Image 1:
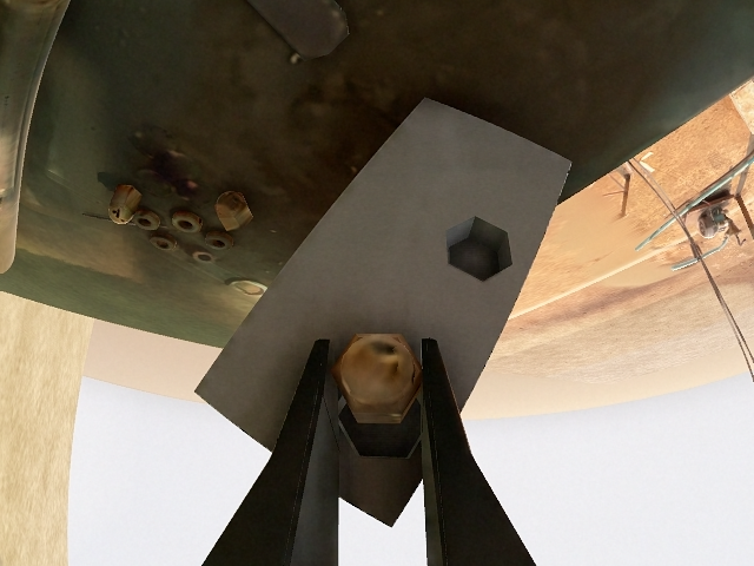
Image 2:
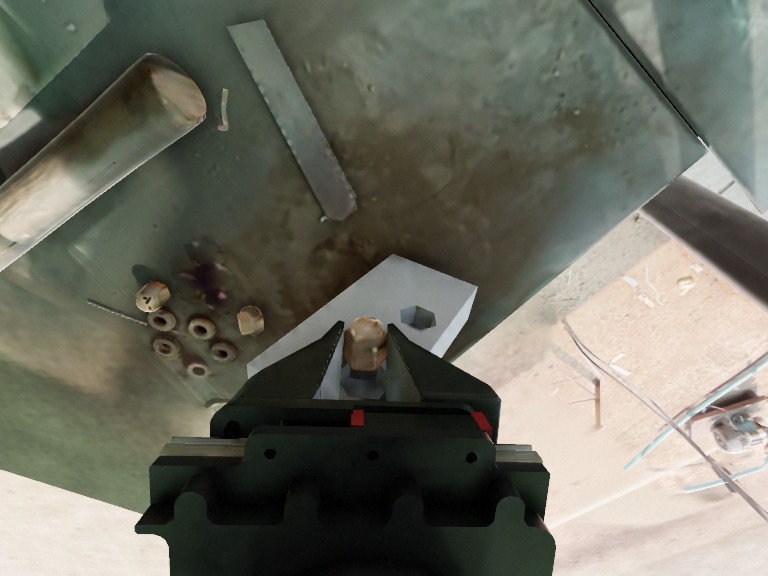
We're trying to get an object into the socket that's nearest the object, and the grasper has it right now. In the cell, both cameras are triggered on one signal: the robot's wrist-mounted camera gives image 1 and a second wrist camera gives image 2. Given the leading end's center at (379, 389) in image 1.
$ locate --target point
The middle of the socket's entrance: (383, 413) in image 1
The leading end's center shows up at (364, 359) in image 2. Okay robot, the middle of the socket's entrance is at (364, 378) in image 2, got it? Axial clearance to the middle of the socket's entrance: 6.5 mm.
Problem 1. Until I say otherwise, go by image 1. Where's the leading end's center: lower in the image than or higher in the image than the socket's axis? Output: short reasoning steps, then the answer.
Leading end at (379, 389), socket at (383, 413)
Gap along the axis ≈ 6.5 mm
Pushed straight in, it lands at (380, 393)
Its miss has a component of 20.5 px toward the top of the picture
Scale that way ≈ 3.92 px/mm
Offset = 20.5 / 3.92 = 5.2 mm
Final answer: higher
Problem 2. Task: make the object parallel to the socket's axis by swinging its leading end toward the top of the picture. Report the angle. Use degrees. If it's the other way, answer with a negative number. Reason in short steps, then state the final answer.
Leading end at (379, 389)
20 mm back along its center line: (376, 364)
If it were straight, that would be at (378, 371)
The difference has a component of 7.6 px toward the top of the picture
At about 5.21 px/mm, that's 7.6 / 5.21 = 1.5 mm
Its back end leans asin(1.5 / 20) = 4° that way, so its leading end points toward the bottom of the picture
Final answer: 4
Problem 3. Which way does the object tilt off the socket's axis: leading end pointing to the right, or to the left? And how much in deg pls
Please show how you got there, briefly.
Leading end at (379, 389)
20 mm back along its center line: (376, 364)
If it were straight, that would be at (378, 371)
The difference has a component of 2.2 px to the left
At about 5.37 px/mm, that's 2.2 / 5.37 = 0.4 mm
Its back end leans asin(0.4 / 20) = 1° that way, so its leading end points to the right
Final answer: 1 degree right
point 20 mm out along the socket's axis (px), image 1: (382, 403)
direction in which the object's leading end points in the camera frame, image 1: [0.04, 0.49, 0.87]
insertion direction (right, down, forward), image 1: [0.02, 0.42, 0.91]
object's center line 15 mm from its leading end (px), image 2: (366, 332)
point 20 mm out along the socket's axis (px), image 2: (368, 344)
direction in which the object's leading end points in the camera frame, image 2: [-0.10, 0.86, 0.49]
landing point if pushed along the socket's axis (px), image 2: (362, 369)
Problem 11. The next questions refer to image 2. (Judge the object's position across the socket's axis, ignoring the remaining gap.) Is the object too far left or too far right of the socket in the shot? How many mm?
Left, 1.1 mm
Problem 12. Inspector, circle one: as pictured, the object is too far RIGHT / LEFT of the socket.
Left
